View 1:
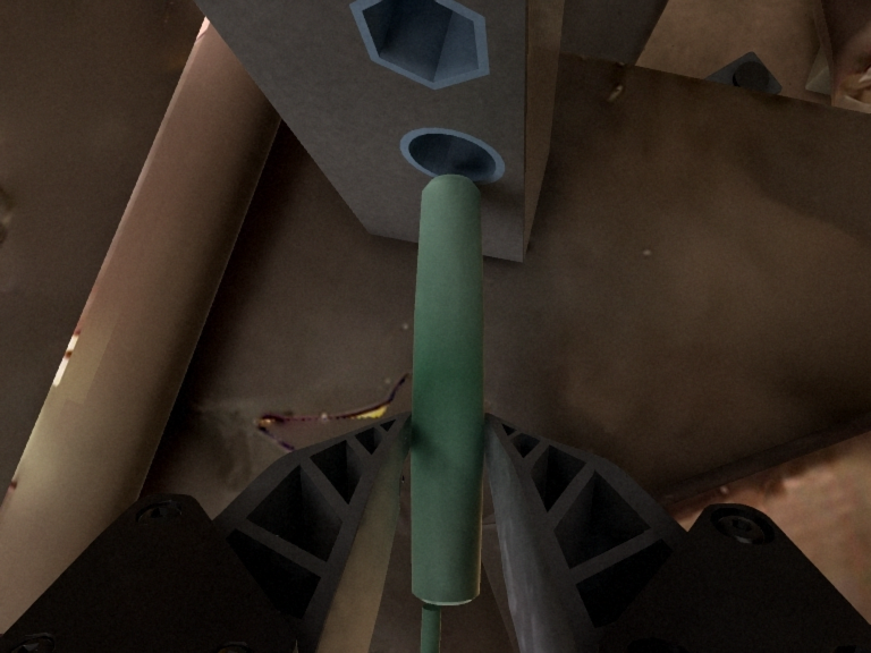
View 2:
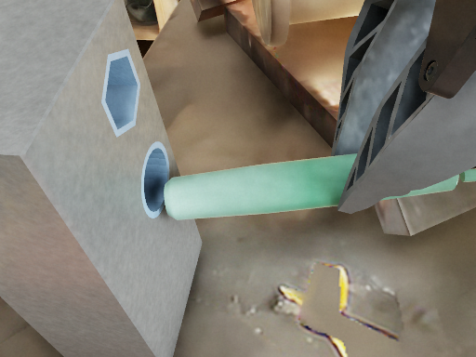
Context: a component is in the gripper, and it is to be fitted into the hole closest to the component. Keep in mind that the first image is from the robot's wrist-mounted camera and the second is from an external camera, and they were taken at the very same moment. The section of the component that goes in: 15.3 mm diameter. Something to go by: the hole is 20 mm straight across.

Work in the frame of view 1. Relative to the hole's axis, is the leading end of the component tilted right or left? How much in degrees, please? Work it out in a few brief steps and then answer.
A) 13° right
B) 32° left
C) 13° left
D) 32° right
Leading end at x=451, y=180
50 mm back along its center line: x=447, y=389
If it were straight, that would be at x=398, y=383
The difference has a component of 48.8 px right
At about 4.46 px/mm, that's 48.8 / 4.46 = 10.9 mm
Its back end leans asin(10.9 / 50) = 13° that way, so its leading end points left
=> C

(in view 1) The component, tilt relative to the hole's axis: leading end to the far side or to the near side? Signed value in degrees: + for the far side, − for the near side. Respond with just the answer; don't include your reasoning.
+2

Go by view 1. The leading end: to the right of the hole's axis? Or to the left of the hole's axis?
right

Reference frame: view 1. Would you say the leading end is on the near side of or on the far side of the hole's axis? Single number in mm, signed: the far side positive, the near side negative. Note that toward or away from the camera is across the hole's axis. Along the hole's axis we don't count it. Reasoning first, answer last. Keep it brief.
View 1: leading end at x=451, y=180, hole at x=452, y=159
View 2: leading end at x=164, y=199, hole at x=156, y=179
Let g be the gap along the axis, d the offset away from view 1's camera, and s the offset to the right in view 1
s ≈ 1.1 mm
In view 1 it looks 4.7 mm out along the axis: 0.89 g + 0.45 d = 4.7
In view 2 it looks 6.2 mm across the axis (down is positive): 0.79 d - 0.61 s = 6.2
Solving: g = 0.9 mm, d = 8.7 mm
=> +8.7
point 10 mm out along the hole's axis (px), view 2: x=186, y=181
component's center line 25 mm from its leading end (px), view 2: x=240, y=192
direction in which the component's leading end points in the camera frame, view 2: [-0.99, 0.10, 0.05]
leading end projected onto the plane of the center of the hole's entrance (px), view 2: x=161, y=199
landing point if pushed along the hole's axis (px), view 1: x=452, y=177

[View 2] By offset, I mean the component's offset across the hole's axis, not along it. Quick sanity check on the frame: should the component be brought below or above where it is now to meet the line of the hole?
Above

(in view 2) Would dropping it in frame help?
No
